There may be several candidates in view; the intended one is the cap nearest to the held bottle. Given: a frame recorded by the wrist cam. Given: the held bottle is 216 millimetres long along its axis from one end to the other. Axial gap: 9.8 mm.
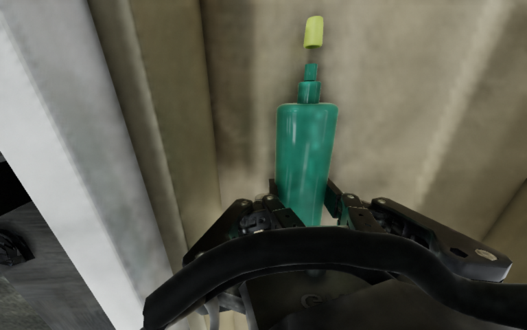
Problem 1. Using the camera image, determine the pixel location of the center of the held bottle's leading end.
[311, 64]
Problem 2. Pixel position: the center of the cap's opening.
[312, 47]
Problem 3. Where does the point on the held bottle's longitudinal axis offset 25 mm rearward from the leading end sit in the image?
[307, 103]
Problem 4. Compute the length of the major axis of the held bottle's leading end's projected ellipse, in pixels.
13
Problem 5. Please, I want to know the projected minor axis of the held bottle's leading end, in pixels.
2
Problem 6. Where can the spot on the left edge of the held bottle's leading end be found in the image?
[304, 64]
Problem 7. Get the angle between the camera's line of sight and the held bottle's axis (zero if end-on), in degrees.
82
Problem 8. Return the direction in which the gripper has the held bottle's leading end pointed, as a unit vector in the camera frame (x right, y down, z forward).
[-0.01, -0.92, -0.39]
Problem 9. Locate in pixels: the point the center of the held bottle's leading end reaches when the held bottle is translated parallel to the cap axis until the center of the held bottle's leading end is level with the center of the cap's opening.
[312, 47]
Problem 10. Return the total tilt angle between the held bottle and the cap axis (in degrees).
1
